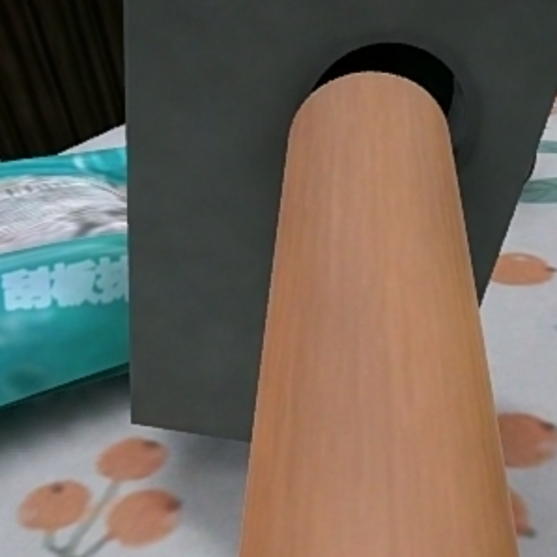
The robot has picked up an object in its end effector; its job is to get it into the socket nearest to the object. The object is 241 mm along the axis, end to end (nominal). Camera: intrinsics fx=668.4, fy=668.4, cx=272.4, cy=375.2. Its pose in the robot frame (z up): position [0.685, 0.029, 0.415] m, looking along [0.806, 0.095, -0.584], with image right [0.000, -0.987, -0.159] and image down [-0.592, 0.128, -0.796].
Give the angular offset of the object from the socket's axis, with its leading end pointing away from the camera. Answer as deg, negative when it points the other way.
-15
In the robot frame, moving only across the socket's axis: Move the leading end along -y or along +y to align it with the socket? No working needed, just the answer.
-y
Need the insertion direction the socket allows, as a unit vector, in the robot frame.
[0.99, -0.11, 0.00]
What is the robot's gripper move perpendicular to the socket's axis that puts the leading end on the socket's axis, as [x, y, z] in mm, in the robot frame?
[-0.3, -2.9, -0.2]
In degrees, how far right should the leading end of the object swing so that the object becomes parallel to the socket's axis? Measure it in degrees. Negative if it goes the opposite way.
-1
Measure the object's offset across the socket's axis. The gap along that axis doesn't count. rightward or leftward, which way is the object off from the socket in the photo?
leftward
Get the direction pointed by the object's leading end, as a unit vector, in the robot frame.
[0.96, -0.12, 0.25]
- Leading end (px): (367, 143)
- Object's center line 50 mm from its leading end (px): (371, 378)
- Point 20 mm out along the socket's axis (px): (387, 167)
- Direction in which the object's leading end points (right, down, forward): [0.08, -0.79, 0.61]
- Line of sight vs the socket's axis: 17 degrees
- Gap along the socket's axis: 8.2 mm
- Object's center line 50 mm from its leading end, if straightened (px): (371, 294)
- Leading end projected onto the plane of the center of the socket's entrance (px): (367, 128)
